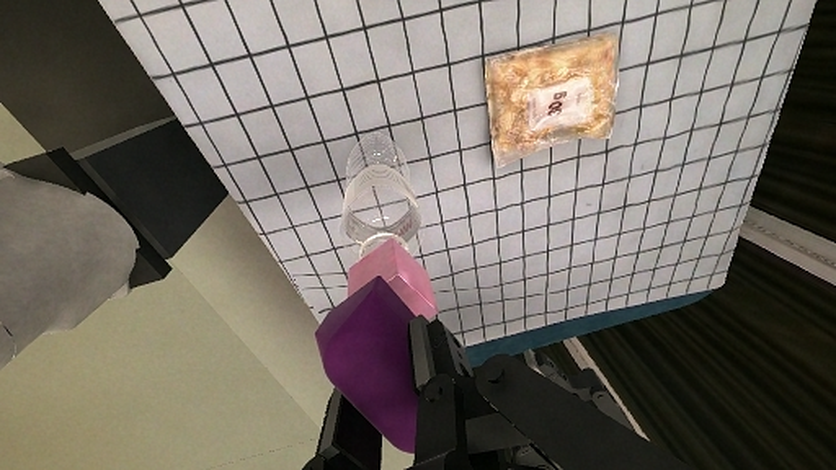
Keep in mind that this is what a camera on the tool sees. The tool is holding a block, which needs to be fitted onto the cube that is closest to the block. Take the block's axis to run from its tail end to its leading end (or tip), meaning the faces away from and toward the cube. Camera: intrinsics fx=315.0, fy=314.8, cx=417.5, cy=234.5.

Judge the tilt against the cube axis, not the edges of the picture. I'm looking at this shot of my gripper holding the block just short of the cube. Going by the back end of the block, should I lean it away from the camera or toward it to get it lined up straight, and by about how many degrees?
Away from the camera, 18°

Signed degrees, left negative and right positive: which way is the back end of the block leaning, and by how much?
-6°

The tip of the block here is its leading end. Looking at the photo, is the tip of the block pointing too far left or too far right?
It's pointing too far right.

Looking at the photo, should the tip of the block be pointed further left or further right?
It should be pointed further left.
